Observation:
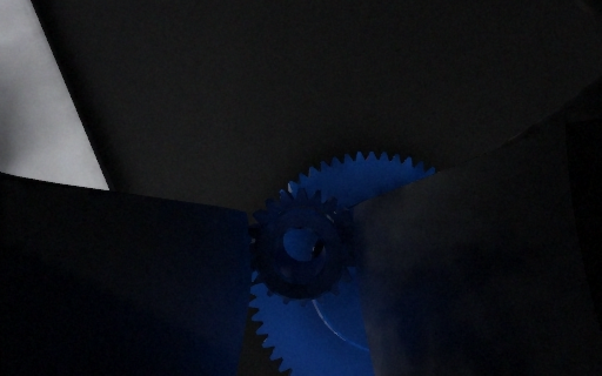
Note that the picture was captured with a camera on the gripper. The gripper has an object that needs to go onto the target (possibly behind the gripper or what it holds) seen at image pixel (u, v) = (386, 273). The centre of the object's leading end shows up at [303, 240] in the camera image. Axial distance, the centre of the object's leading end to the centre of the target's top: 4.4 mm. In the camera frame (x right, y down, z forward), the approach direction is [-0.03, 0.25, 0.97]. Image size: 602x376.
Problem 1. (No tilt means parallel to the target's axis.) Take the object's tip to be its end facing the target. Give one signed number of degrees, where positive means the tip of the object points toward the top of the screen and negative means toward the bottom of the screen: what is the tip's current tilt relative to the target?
14.5
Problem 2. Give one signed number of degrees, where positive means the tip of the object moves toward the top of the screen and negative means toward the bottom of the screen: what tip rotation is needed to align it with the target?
-14.5
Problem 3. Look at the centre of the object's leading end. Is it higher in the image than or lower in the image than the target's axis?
Higher
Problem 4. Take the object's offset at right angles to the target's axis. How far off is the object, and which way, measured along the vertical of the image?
6.4 mm toward the top
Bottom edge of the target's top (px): [390, 355]
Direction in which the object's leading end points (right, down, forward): [0.04, 0.00, 1.00]
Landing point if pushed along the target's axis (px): [303, 243]
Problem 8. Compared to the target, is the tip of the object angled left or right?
Right.
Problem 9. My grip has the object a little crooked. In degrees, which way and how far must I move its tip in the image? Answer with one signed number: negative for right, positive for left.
3.9°
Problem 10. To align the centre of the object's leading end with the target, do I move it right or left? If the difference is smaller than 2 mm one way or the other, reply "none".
Right
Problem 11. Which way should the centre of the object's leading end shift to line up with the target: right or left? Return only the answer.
Right
